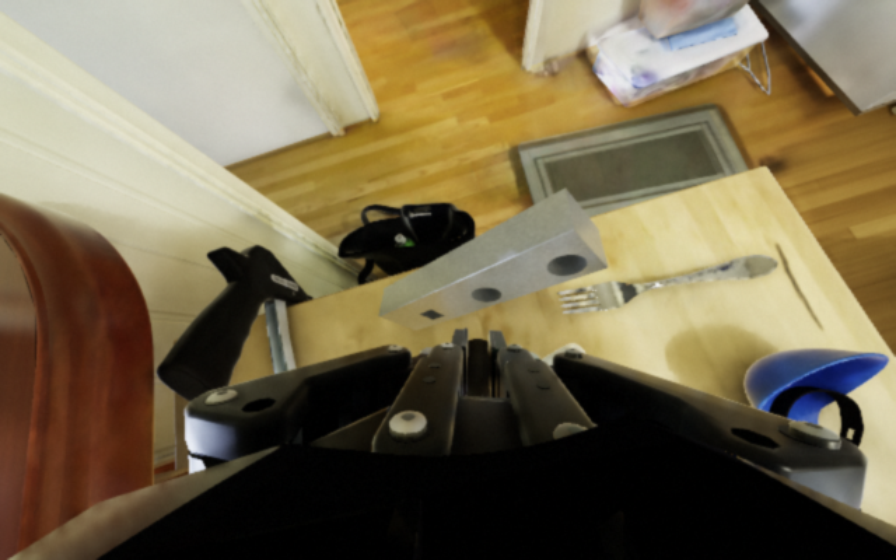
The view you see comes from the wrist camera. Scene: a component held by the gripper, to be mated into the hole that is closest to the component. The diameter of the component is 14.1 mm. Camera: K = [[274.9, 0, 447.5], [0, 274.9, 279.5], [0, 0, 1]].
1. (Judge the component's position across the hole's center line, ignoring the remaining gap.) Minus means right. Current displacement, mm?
4.2 mm
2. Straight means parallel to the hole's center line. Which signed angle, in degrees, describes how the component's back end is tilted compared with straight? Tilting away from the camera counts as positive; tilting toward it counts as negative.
-12°
